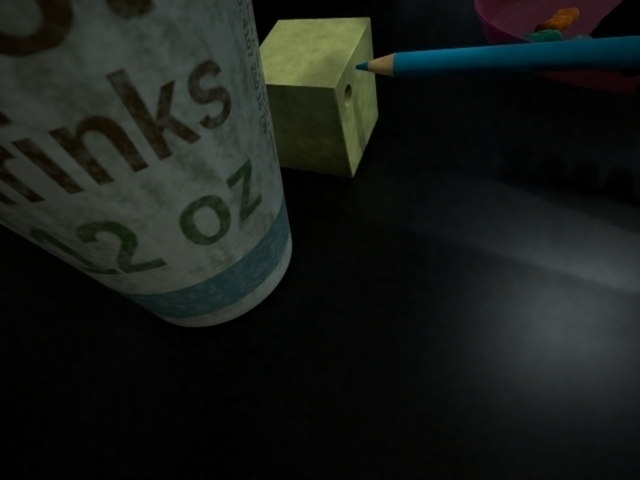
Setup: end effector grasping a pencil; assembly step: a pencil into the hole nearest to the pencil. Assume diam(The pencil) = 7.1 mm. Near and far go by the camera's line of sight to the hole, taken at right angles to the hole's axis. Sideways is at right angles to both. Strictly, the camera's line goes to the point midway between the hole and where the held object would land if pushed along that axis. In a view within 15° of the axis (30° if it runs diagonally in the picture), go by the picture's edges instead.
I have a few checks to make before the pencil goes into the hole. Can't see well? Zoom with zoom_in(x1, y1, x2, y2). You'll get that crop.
zoom_in(300, 0, 460, 160)
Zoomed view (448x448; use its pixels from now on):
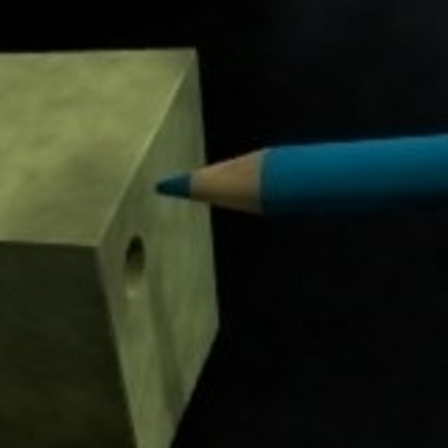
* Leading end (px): (155, 188)
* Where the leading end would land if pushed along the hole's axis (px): (136, 187)
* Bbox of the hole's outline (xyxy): [124, 234, 144, 297]
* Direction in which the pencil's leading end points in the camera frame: [-0.88, -0.19, 0.44]
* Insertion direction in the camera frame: [-0.91, -0.22, 0.36]
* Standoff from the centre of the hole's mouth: 2.5 mm
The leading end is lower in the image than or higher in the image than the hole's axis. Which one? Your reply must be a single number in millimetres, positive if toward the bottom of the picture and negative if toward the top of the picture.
-9.2
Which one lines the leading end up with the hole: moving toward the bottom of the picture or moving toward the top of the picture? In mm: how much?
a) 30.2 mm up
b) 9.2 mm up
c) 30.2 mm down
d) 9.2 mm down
d
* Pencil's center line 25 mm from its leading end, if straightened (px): (358, 194)
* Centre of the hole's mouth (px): (134, 266)
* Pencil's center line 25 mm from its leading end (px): (358, 177)
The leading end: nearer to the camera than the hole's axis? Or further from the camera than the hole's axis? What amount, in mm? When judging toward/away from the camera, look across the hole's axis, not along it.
Nearer, 1.4 mm
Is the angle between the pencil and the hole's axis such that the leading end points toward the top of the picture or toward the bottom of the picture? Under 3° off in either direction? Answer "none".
Down
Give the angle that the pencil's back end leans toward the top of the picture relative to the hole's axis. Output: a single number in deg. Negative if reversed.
4
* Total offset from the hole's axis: 9.3 mm
